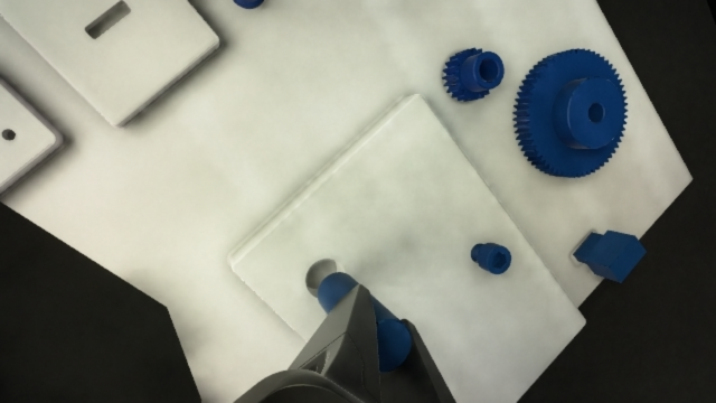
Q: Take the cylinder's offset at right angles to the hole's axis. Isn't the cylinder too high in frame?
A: No
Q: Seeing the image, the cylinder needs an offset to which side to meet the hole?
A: The left
